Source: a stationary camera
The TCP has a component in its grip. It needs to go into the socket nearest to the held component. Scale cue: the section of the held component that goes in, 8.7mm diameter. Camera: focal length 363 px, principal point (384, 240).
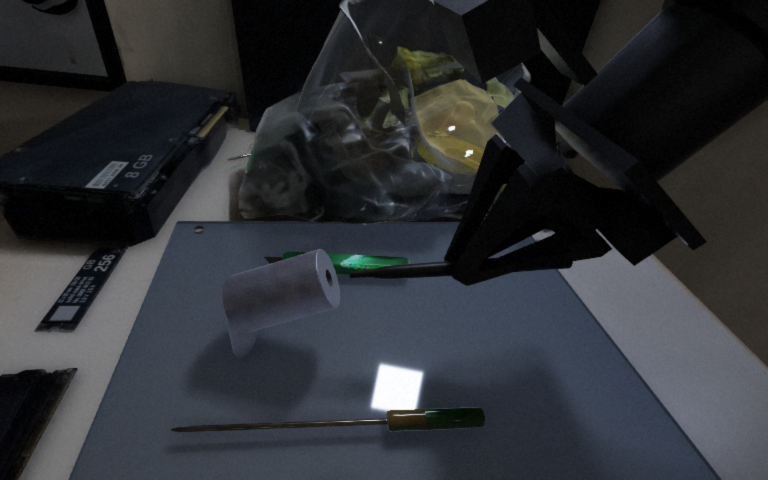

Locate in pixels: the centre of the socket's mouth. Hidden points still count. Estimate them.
(329, 278)

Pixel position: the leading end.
(349, 275)

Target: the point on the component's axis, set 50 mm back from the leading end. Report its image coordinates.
(432, 269)

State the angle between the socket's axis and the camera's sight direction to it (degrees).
74°

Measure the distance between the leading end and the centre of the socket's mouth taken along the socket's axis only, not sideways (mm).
12.8 mm

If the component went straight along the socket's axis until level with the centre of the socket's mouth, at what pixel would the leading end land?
(329, 280)

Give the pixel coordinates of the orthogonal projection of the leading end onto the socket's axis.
(349, 272)

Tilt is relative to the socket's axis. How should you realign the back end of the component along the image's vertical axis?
Tilt it up

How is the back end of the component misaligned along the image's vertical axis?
Tilted down

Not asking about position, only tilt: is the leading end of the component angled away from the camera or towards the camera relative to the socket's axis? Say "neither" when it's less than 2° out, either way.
Towards

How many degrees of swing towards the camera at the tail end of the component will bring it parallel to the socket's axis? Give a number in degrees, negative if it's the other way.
13
